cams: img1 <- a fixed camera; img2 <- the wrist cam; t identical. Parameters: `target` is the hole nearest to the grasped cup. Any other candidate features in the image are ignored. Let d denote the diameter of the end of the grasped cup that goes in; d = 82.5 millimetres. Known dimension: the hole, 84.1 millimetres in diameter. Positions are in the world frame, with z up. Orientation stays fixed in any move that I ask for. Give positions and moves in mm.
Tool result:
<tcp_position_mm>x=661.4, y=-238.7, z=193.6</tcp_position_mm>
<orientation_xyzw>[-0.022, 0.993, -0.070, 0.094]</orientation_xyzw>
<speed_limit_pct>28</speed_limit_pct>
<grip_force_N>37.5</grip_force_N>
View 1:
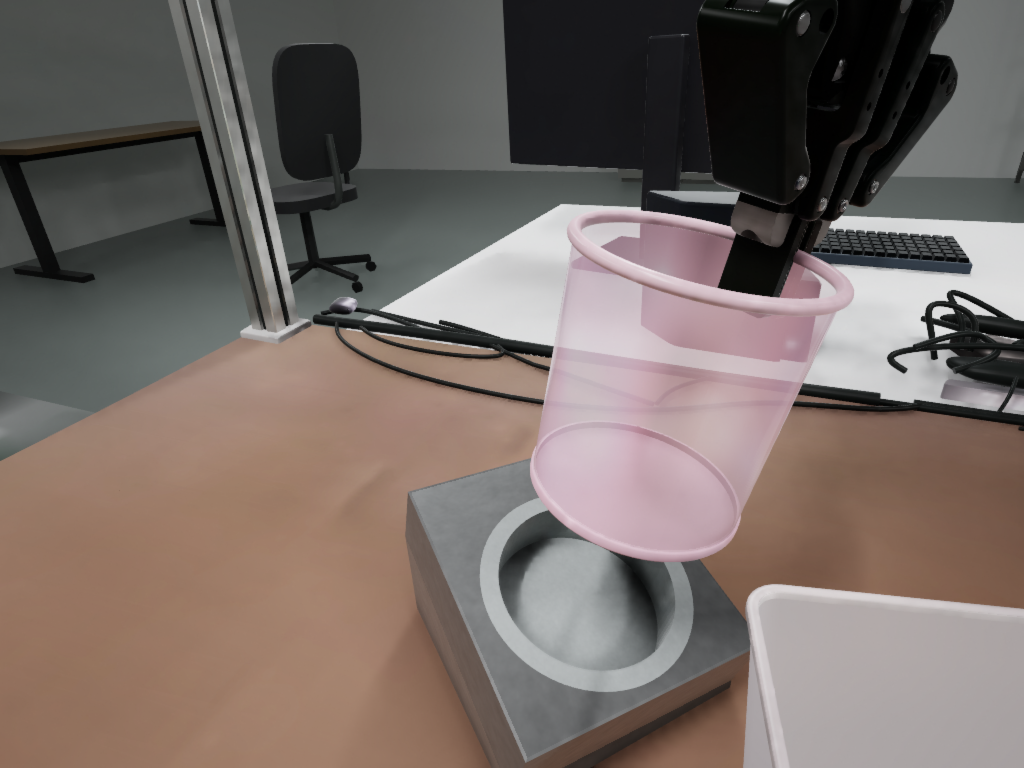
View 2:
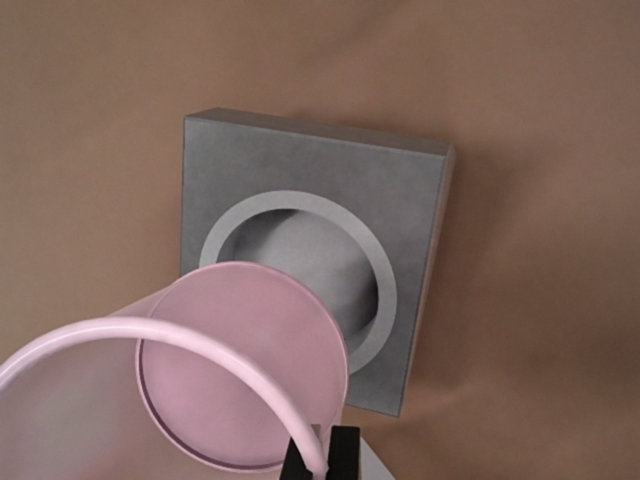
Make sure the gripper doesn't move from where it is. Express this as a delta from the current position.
x=0.0, y=0.0, z=0.0
